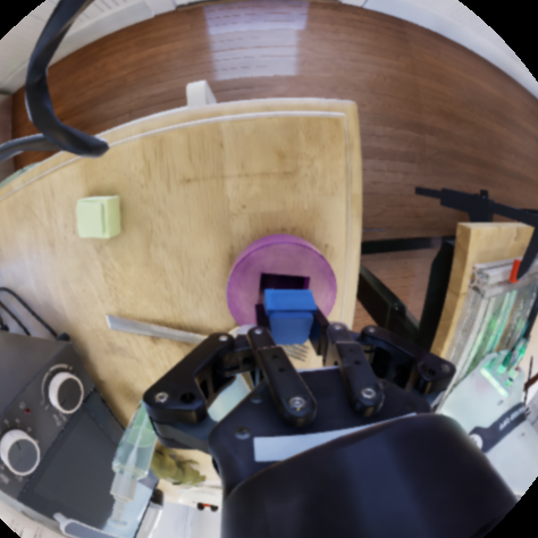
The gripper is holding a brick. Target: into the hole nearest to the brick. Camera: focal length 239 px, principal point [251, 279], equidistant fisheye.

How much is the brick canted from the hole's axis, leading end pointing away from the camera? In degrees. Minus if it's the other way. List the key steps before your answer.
Leading end at [285, 306]
20 mm back along its center line: [289, 327]
If it were straight, that would be at [288, 322]
The difference has a component of 5.9 px farther from the camera
At about 1.24 px/mm, that's 5.9 / 1.24 = 4.8 mm
Its back end leans asin(4.8 / 20) = 14° that way, so its leading end points closer to the camera
Final answer: -14
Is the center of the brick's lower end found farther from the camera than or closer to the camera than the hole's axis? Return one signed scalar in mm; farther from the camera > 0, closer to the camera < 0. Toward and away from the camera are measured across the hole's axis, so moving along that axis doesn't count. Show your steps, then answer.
Leading end at [285, 306], hole at [282, 297]
Gap along the axis ≈ 9.9 mm
Pushed straight in, it lands at [283, 299]
Its miss has a component of 2.7 px farther from the camera
Scale that way ≈ 1.17 px/mm
Offset = 2.7 / 1.17 = 2.3 mm
Final answer: 2.3
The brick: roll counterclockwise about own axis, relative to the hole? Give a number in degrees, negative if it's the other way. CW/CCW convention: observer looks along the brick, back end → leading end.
2
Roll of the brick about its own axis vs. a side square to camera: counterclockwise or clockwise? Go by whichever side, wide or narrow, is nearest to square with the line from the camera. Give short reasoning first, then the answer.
Across its leading end, its midline runs from [262, 306] to [306, 306]
Square to the camera, that would run from [263, 310] to [307, 301]
So it's rolled about 16° clockwise
Final answer: clockwise
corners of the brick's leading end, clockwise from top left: [264, 288], [311, 289], [302, 321], [261, 322]
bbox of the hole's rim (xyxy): [256, 272, 310, 318]
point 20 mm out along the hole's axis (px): [285, 311]
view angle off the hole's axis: 29 degrees
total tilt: 14 degrees
